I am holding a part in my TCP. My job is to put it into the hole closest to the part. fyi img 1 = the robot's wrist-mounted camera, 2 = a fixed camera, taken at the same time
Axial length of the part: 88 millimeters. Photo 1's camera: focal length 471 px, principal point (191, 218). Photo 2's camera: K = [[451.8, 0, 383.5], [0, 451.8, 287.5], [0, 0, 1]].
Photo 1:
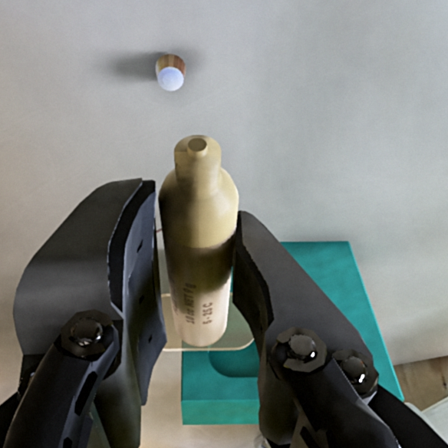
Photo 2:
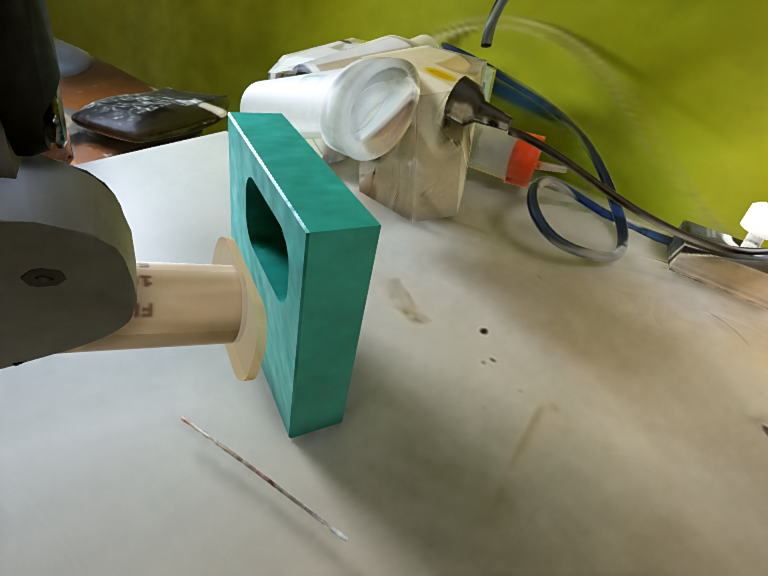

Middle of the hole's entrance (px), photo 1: (265, 347)
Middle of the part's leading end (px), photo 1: (200, 322)
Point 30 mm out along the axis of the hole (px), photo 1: (273, 296)
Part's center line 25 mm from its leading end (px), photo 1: (199, 289)
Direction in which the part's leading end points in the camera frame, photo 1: [0.02, 0.58, 0.81]
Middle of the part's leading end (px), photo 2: (239, 304)
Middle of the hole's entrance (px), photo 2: (264, 237)
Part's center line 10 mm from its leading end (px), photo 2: (194, 304)
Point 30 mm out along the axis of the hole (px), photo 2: (145, 249)
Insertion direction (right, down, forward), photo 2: [0.87, -0.15, 0.46]
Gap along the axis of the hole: 13 mm
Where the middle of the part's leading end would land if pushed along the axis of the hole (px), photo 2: (290, 295)
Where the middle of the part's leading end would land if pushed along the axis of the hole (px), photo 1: (200, 342)
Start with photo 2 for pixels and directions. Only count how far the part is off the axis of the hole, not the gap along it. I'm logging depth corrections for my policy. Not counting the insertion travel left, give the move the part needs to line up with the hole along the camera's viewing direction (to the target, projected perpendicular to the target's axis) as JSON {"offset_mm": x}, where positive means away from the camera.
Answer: {"offset_mm": 17}
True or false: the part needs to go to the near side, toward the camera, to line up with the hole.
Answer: False
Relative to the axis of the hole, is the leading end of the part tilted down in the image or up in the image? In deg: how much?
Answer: 10° down
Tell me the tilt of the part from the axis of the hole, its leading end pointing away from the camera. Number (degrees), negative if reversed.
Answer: +7
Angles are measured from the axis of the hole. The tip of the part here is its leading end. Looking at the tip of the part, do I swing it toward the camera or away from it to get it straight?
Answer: Toward
